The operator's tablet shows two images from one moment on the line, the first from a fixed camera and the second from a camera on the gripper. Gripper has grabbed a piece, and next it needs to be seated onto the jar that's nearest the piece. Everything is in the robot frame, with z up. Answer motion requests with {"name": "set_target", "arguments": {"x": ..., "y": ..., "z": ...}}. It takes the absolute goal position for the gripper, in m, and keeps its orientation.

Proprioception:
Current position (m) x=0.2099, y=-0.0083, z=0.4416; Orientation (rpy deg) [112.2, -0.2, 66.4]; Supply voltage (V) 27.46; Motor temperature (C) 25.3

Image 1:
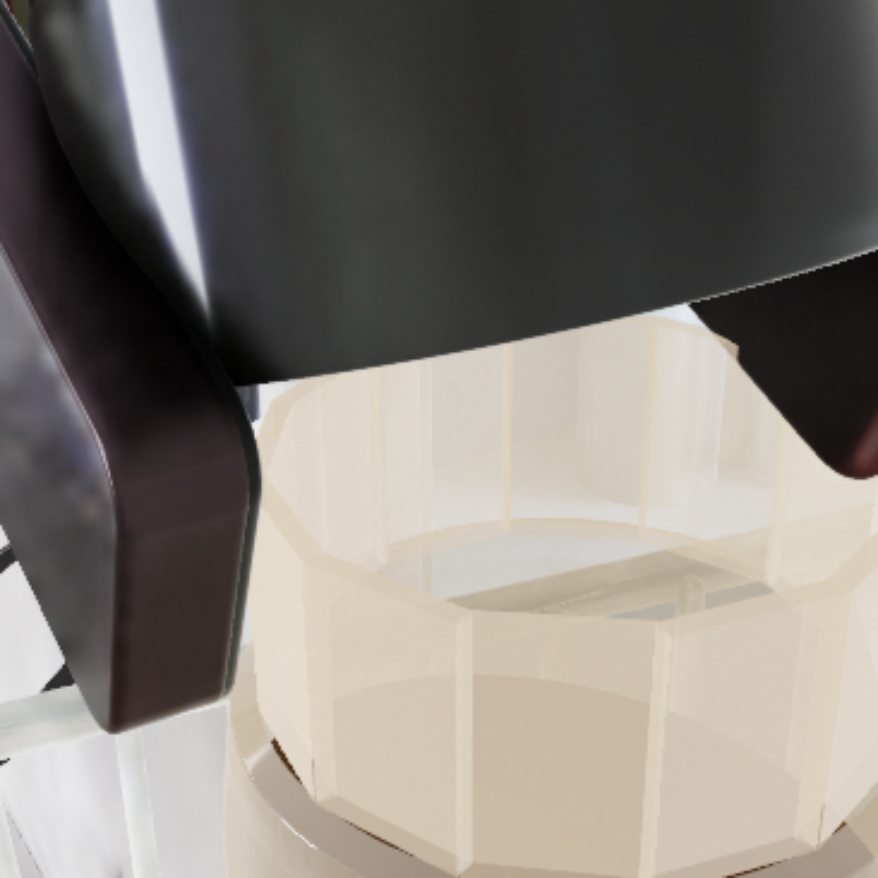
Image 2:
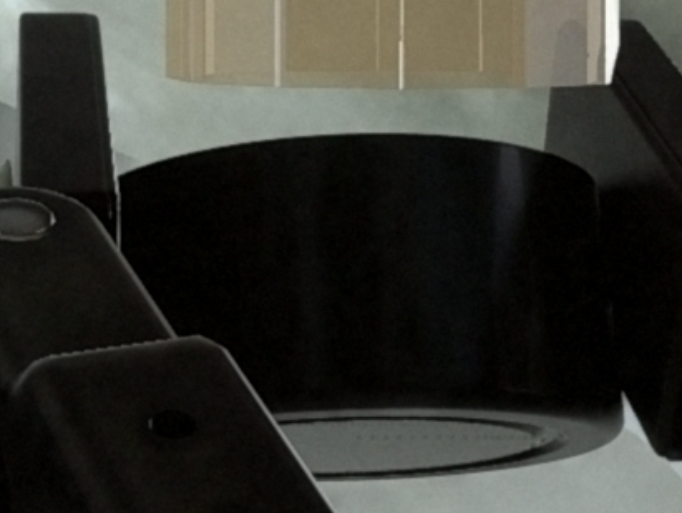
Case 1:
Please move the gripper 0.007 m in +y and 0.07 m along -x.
{"name": "set_target", "arguments": {"x": 0.1399, "y": -0.0013, "z": 0.4416}}
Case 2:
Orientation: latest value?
[112.2, -0.2, 66.4]
